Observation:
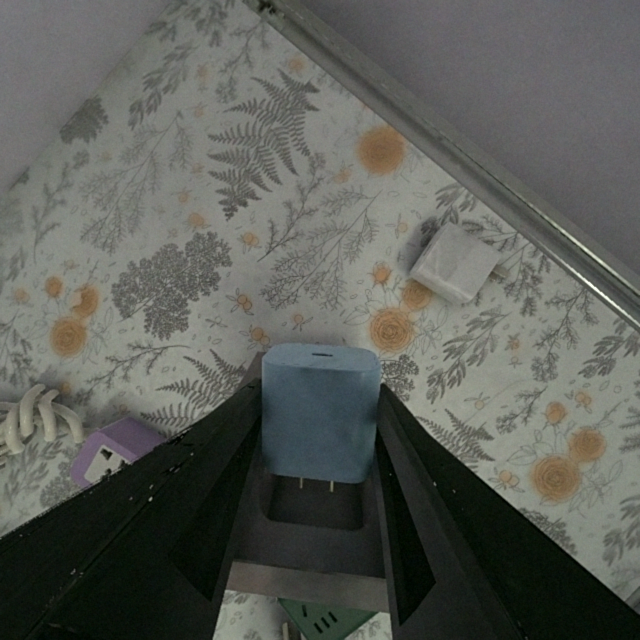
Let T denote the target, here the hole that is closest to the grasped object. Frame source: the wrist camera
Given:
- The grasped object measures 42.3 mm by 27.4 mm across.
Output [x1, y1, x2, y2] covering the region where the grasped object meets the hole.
[140, 290, 490, 640]
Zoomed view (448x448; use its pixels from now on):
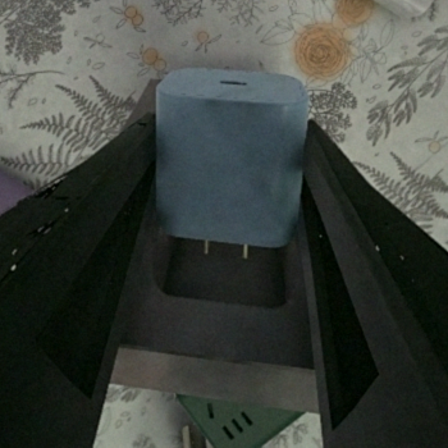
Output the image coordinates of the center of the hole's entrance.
(226, 241)
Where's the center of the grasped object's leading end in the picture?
(225, 249)
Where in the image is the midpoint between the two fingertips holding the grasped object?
(231, 131)
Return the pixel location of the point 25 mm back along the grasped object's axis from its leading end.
(228, 181)
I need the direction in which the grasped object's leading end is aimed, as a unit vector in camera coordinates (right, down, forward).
[-0.04, 0.98, 0.17]
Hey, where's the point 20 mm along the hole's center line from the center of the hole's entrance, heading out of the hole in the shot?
(227, 205)
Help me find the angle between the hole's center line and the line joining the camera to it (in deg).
27
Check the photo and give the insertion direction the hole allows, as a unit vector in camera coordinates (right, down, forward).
[-0.03, 0.88, 0.47]
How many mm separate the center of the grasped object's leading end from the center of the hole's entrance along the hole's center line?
0.9 mm
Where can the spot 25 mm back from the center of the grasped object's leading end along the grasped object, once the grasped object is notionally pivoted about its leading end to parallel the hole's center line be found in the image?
(227, 202)
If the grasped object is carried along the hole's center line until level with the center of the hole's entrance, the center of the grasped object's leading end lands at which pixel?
(225, 251)
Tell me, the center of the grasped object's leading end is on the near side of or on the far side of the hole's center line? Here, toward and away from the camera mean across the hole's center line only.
Near side
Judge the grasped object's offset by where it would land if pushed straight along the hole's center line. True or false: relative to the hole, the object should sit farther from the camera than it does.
True
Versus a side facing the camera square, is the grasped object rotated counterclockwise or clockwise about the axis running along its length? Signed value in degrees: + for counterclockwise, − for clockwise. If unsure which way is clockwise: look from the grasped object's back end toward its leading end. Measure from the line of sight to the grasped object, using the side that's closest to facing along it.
-4
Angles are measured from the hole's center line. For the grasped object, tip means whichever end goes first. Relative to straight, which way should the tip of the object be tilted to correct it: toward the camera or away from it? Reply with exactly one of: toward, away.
away
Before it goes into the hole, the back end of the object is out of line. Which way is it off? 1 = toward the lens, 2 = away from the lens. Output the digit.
2
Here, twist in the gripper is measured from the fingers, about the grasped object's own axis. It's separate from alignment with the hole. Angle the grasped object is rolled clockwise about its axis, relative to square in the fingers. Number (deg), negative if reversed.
1
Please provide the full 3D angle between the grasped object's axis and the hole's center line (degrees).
18
